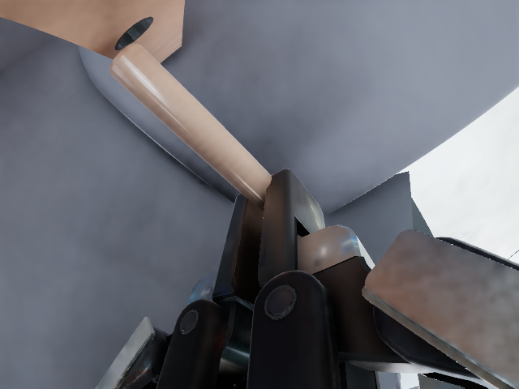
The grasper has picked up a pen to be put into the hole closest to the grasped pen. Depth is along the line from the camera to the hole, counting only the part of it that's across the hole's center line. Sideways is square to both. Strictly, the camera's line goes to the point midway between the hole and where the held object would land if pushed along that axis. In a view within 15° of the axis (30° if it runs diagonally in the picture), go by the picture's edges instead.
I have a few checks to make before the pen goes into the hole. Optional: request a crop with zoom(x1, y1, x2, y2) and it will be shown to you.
zoom(20, 0, 240, 220)
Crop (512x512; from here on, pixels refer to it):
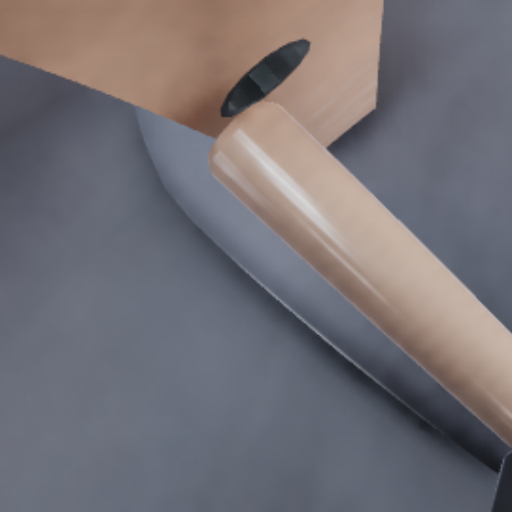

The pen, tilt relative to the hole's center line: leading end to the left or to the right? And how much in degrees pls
5° left

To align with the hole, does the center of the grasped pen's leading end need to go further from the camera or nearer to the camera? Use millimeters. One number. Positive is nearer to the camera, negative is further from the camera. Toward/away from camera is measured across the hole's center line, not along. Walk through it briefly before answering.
Leading end at [236, 131], hole at [265, 78]
Gap along the axis ≈ 4.8 mm
Pushed straight in, it lands at [208, 99]
Its miss has a component of 21.3 px nearer to the camera
Scale that way ≈ 2.68 px/mm
Offset = 21.3 / 2.68 = 7.9 mm
So: -7.9

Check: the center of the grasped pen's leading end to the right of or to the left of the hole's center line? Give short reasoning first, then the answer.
Leading end at [236, 131], hole at [265, 78]
Gap along the axis ≈ 4.8 mm
Pushed straight in, it lands at [208, 99]
Its miss has a component of 56.5 px to the left
Scale that way ≈ 9.56 px/mm
Offset = 56.5 / 9.56 = 5.9 mm
So: left

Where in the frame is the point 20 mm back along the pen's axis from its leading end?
[370, 258]

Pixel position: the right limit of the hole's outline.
[302, 48]

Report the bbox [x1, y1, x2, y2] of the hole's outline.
[229, 46, 302, 109]

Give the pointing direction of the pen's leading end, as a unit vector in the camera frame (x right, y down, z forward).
[-0.62, -0.58, -0.53]

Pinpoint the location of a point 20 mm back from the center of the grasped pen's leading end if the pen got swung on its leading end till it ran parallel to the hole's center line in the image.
[358, 270]
